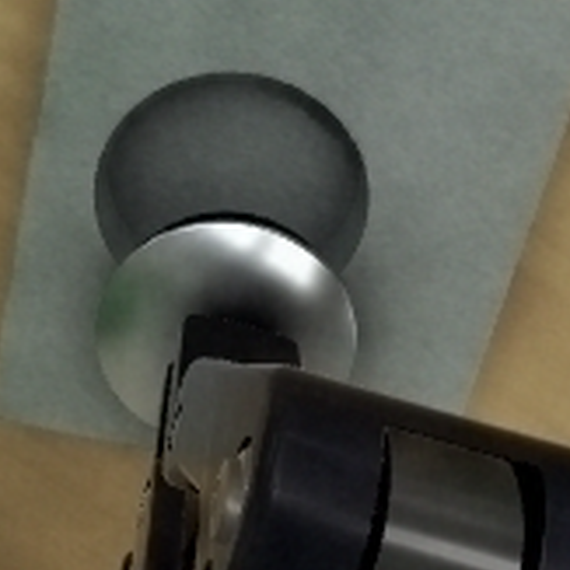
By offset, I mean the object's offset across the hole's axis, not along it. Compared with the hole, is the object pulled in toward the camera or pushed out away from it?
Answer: Pushed out
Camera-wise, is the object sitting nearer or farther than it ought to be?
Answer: farther
